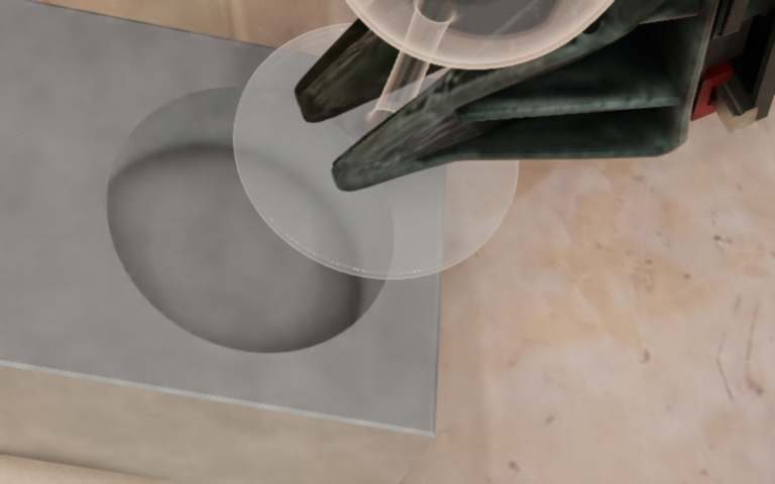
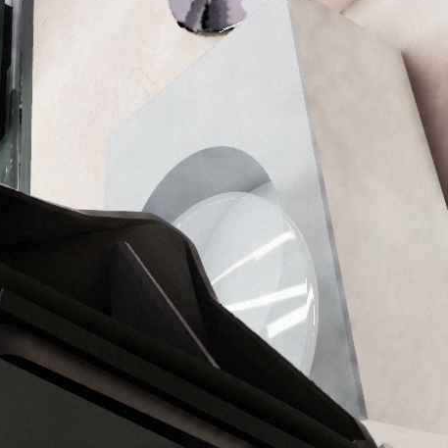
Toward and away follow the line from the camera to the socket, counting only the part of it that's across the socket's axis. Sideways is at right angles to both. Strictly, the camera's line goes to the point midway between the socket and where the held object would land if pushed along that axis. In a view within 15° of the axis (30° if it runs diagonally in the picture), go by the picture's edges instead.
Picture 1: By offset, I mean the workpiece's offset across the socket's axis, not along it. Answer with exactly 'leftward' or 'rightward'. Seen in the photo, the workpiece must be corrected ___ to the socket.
leftward
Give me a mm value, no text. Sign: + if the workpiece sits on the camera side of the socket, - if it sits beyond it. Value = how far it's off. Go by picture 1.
-25.8
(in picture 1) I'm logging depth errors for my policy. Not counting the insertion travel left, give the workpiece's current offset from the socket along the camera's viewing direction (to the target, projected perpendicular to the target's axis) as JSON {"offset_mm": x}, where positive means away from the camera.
{"offset_mm": 25.8}
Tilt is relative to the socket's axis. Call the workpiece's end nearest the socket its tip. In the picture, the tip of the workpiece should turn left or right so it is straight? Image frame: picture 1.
left
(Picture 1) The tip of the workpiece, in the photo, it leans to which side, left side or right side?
right
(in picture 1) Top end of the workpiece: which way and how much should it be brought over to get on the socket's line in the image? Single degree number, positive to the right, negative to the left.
4.5°
